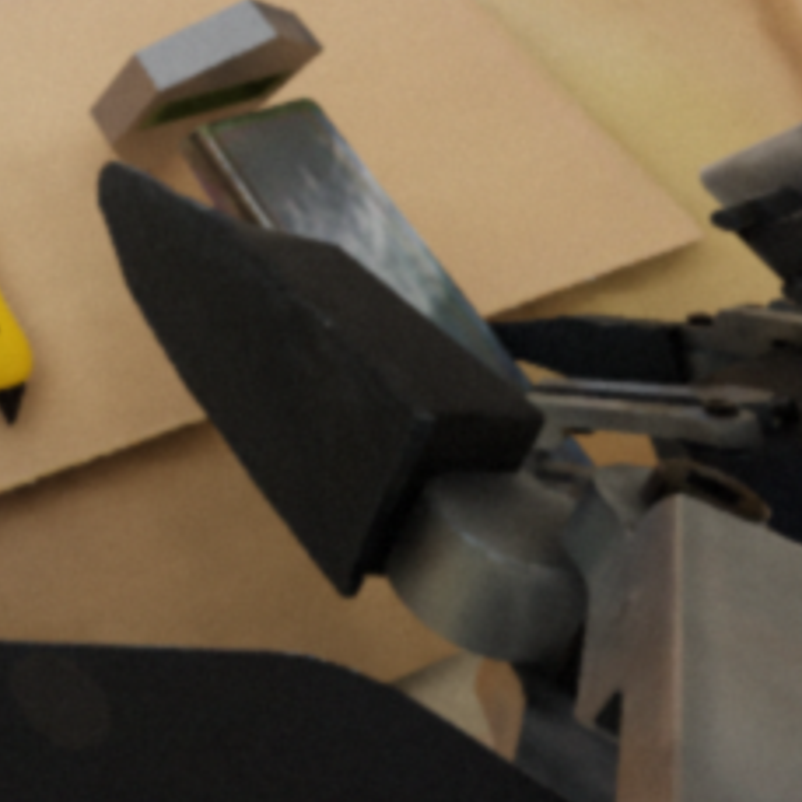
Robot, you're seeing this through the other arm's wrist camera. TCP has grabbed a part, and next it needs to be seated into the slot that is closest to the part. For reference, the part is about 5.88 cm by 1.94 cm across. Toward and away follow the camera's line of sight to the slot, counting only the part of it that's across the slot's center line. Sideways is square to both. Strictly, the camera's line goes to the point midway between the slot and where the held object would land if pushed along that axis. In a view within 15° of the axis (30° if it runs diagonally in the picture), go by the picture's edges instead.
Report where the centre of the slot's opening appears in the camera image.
[214, 100]

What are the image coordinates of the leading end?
[242, 120]

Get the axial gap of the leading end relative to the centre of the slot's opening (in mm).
14.5

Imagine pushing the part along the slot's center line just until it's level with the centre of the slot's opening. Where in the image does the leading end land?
[222, 92]

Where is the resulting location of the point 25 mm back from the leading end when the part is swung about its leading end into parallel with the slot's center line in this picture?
[278, 170]

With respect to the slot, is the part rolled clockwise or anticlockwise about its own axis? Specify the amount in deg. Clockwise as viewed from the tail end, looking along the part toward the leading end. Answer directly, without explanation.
1° clockwise

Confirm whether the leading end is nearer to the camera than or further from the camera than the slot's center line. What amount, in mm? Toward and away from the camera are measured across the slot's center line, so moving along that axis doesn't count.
Hard to tell from this view: probably between 13.0 mm nearer and 9.0 mm further. A closer look or another angle would help.
